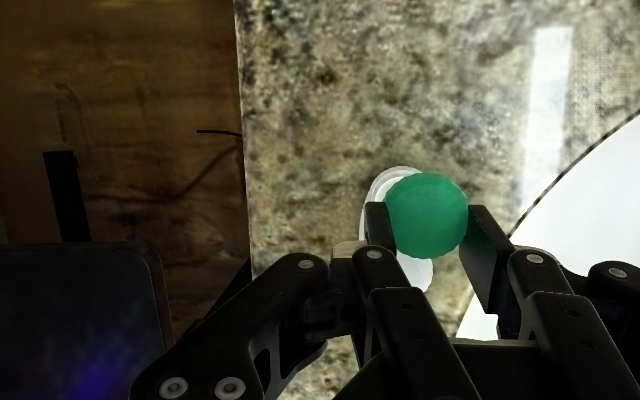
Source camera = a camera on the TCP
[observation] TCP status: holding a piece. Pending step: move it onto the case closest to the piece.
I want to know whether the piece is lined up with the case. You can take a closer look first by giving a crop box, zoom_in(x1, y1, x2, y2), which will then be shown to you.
zoom_in(340, 140, 510, 310)
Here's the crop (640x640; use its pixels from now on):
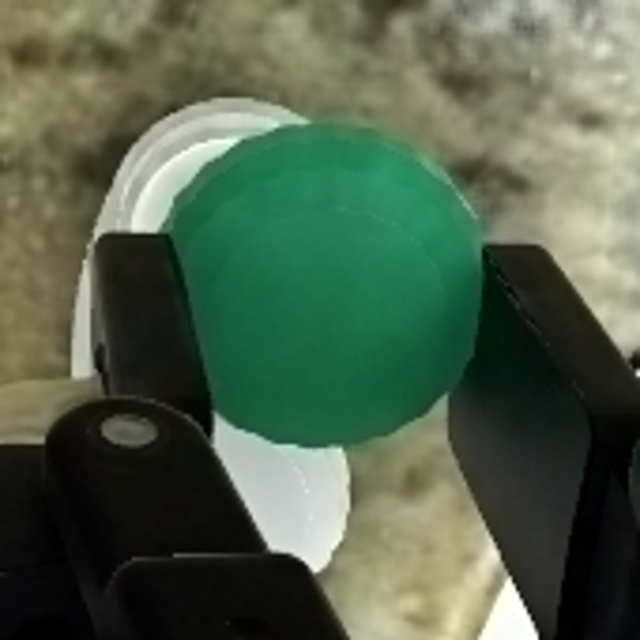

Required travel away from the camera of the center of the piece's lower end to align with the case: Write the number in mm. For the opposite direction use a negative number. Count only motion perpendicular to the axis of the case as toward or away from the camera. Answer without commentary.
3.3

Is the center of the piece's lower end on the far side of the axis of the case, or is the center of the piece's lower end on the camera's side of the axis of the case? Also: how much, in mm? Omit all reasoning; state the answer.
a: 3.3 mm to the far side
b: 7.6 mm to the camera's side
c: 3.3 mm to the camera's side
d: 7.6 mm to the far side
c

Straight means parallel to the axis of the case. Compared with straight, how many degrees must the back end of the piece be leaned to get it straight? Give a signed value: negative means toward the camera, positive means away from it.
-6°

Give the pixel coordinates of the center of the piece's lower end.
(314, 275)

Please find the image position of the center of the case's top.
(234, 240)

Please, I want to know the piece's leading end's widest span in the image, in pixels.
334

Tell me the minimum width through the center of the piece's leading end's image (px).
299

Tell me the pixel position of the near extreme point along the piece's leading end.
(288, 122)

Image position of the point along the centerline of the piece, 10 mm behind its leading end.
(325, 317)

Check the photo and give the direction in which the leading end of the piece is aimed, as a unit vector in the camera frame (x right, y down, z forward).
[0.10, -0.36, 0.93]

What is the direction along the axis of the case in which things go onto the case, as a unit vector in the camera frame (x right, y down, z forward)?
[0.14, -0.26, 0.96]

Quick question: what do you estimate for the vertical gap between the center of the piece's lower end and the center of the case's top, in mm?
29.5

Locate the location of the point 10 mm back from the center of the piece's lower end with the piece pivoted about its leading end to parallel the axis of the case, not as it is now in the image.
(322, 306)

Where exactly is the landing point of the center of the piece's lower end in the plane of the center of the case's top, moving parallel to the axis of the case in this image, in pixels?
(295, 201)
